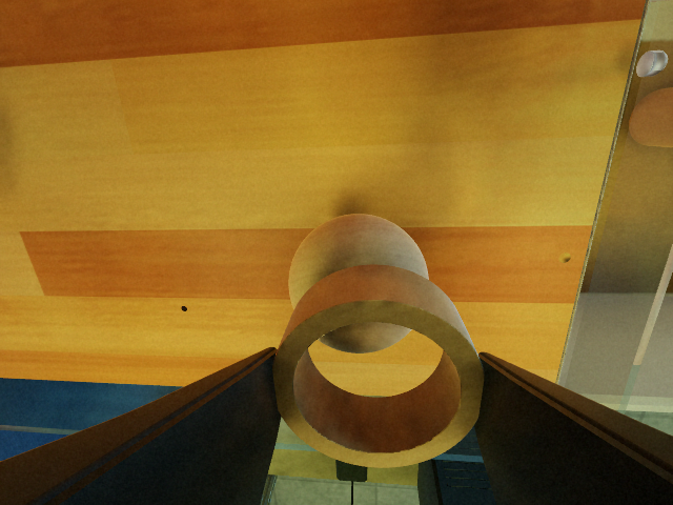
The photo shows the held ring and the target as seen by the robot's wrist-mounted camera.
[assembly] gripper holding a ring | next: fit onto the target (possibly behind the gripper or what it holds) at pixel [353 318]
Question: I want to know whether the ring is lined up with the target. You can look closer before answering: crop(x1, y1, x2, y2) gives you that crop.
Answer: crop(180, 150, 490, 460)
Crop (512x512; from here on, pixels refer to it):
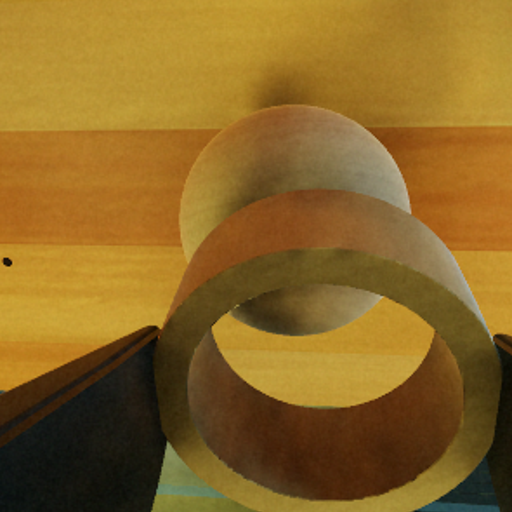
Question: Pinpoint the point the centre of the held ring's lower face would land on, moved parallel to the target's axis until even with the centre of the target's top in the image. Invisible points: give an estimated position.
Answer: (320, 306)
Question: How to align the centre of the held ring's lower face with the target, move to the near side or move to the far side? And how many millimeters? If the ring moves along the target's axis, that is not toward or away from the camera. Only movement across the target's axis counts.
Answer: 4.3 mm to the near side
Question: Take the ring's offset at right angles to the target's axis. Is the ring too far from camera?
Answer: Yes
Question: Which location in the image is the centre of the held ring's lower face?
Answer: (320, 320)
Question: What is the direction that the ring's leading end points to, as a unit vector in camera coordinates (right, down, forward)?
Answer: [0.09, -0.36, 0.93]
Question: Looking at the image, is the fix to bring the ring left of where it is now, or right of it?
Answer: The fix is to bring it left.
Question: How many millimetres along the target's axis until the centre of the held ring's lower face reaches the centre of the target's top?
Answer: 3.5 mm
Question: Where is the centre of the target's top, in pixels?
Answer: (286, 278)
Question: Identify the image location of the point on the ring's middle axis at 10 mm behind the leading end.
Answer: (321, 370)
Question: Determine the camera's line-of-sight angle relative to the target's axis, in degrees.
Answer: 32
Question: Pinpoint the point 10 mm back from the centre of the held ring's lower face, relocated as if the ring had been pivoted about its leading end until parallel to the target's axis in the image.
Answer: (320, 369)
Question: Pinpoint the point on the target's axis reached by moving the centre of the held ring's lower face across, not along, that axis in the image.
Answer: (285, 292)
